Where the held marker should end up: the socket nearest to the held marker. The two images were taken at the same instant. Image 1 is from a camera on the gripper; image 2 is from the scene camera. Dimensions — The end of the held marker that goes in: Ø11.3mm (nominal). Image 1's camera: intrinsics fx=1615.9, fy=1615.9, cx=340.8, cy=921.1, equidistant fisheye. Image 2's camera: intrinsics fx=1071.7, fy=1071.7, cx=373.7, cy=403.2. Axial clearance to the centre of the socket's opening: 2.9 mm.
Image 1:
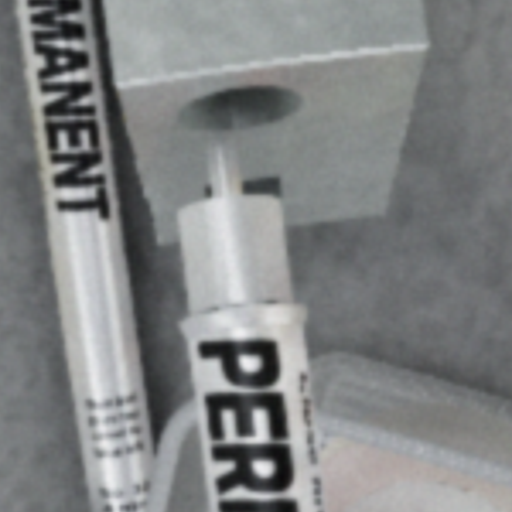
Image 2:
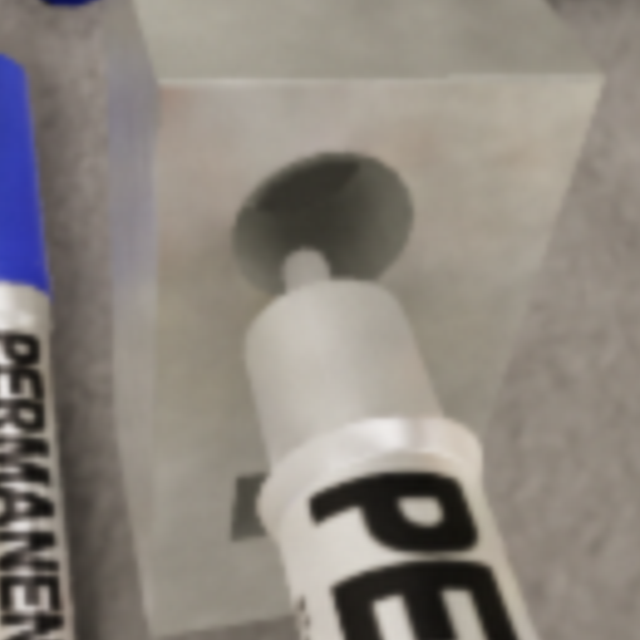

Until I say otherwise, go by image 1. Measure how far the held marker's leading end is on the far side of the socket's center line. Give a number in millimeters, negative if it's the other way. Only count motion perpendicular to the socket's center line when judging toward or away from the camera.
0
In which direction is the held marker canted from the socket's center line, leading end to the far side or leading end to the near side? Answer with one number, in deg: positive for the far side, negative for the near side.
-4
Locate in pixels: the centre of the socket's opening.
(239, 109)
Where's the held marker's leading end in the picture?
(220, 136)
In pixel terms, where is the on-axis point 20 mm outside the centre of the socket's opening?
(264, 276)
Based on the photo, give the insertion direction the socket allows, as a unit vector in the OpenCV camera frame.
[-0.14, -0.98, -0.16]
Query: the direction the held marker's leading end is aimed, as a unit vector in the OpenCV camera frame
[-0.12, -0.97, -0.23]
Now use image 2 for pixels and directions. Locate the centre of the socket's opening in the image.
(324, 232)
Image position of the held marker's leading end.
(300, 256)
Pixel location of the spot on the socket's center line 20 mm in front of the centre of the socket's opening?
(401, 423)
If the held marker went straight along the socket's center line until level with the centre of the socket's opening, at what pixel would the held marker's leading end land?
(291, 231)
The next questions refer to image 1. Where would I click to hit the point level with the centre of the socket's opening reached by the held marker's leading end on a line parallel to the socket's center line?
(216, 112)
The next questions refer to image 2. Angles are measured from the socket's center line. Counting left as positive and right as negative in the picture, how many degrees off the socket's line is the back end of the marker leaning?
2°
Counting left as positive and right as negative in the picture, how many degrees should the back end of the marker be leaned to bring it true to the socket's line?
-2°
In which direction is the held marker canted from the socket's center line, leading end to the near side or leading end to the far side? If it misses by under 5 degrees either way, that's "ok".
ok
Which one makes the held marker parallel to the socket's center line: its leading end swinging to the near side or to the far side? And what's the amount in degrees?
far side, 3 degrees
